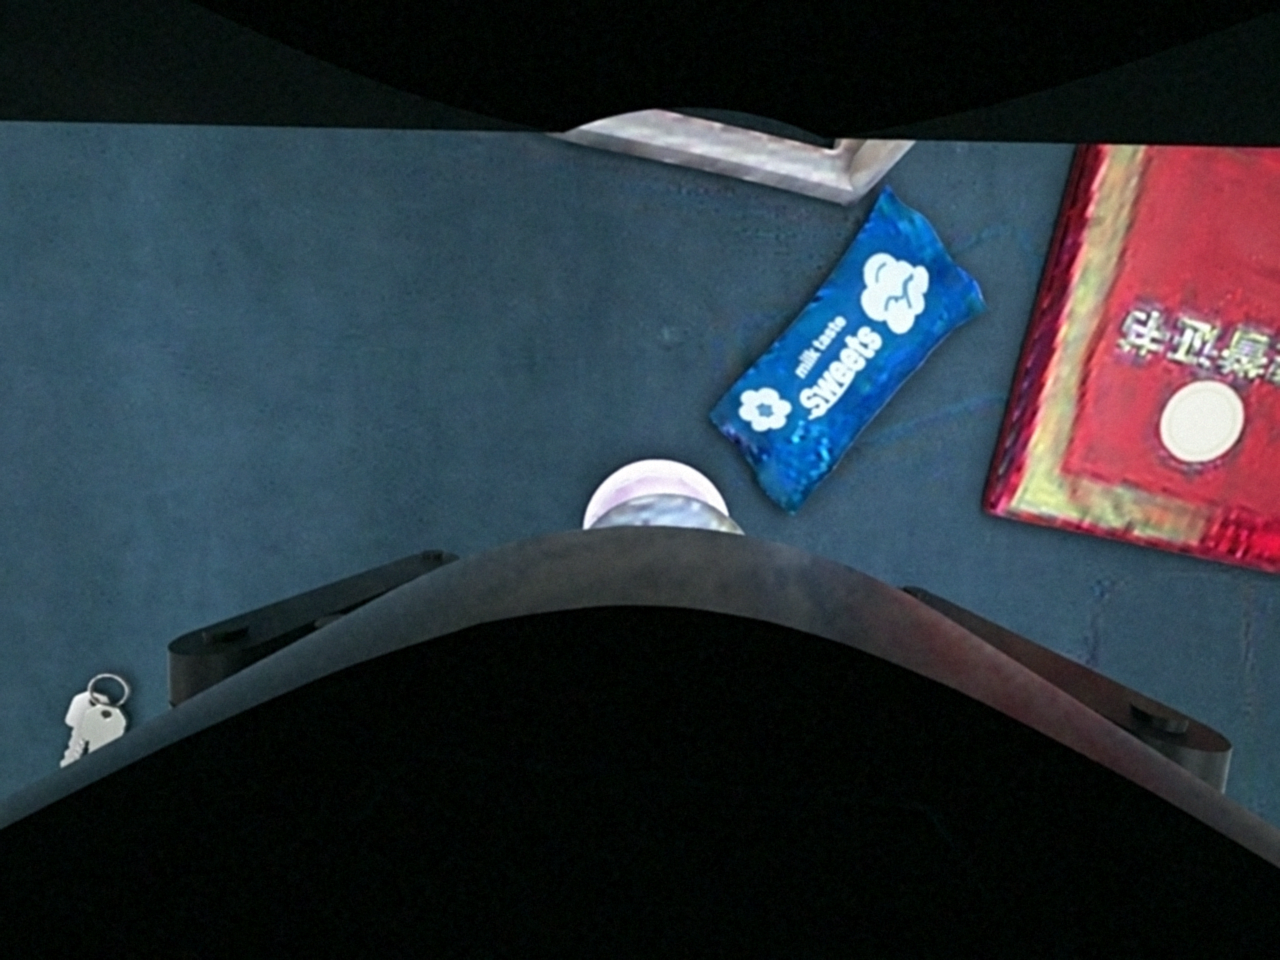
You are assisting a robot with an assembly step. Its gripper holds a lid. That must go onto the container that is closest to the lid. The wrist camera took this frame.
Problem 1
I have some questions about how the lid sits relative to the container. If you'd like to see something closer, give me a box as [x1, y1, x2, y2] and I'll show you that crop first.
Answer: [460, 360, 850, 750]
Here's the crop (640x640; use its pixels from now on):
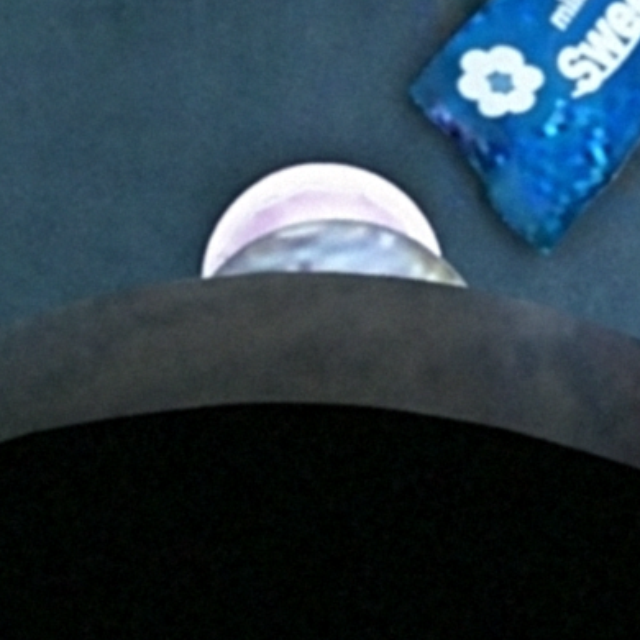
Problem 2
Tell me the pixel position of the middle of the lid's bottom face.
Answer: (335, 375)
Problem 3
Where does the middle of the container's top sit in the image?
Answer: (325, 297)
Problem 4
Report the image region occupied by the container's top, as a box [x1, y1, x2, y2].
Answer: [212, 184, 436, 406]
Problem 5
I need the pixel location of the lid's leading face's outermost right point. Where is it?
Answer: (497, 378)
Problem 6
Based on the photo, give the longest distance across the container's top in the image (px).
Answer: 228
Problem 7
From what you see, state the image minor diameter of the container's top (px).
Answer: 221
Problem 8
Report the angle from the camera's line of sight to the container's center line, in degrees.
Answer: 12
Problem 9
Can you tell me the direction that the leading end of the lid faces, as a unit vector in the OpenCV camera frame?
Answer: [0.06, -0.10, 0.99]
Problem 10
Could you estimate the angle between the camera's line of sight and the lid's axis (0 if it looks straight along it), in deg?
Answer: 18
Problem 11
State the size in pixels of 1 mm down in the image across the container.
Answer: 4.2
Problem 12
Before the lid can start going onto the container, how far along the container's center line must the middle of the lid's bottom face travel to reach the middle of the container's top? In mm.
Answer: Unclear when looking along the axis: about 21 to 40 mm. A side view would help.
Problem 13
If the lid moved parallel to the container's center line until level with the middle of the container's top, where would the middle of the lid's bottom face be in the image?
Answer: (322, 328)
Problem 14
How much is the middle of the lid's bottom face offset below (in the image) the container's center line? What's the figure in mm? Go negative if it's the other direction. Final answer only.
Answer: 8
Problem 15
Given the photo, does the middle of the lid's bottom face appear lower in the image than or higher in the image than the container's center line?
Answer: Lower
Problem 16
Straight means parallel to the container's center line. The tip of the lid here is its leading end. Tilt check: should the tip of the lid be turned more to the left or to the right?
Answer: left
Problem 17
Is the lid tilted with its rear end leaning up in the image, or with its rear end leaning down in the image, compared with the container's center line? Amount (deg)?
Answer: 1° down
